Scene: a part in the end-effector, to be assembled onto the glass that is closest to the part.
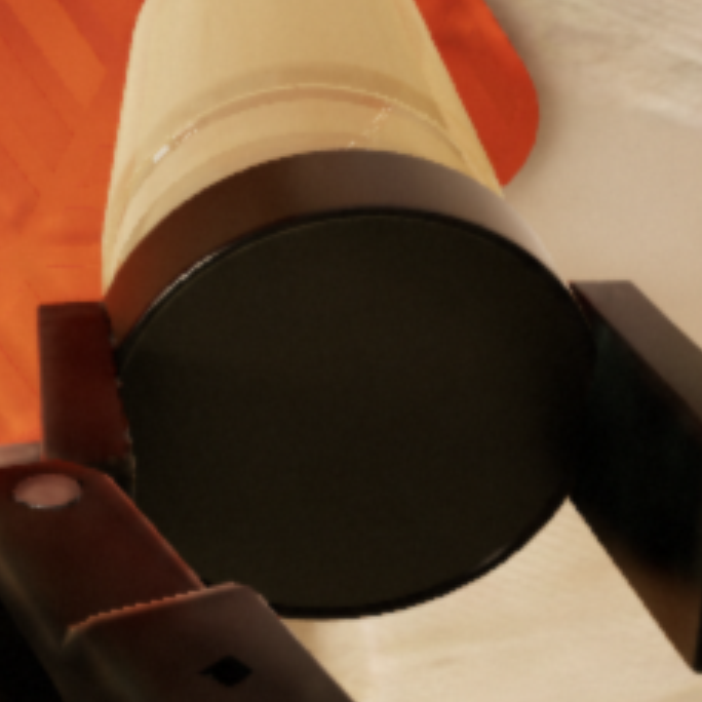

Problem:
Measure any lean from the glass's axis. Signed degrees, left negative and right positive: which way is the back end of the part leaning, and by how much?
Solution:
+6°
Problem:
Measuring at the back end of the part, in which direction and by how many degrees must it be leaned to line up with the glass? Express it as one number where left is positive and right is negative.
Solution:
+6°
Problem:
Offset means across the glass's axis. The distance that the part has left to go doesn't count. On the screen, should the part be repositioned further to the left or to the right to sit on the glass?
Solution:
It should be repositioned further to the left.
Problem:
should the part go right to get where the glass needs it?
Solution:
no
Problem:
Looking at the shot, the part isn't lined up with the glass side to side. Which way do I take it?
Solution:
Left
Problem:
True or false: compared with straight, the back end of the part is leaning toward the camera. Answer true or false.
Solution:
false
